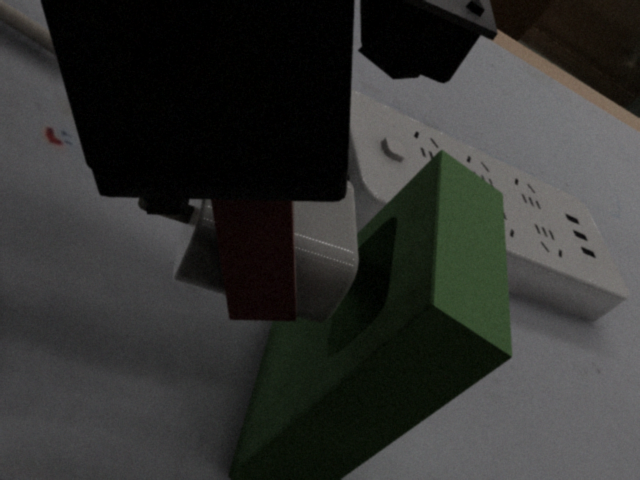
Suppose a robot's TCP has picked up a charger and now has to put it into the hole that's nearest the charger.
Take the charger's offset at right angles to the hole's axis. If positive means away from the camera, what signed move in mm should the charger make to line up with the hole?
+3.9 mm
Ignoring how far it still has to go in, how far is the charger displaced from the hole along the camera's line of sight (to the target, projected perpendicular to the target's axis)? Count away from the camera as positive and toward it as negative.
-3.9 mm
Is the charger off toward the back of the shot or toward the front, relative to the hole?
Toward the front
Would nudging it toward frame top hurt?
Yes
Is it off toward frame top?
Yes
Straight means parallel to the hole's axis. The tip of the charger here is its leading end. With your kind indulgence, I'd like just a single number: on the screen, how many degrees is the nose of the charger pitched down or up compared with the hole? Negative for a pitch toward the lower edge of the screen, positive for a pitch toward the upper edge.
+14.6°
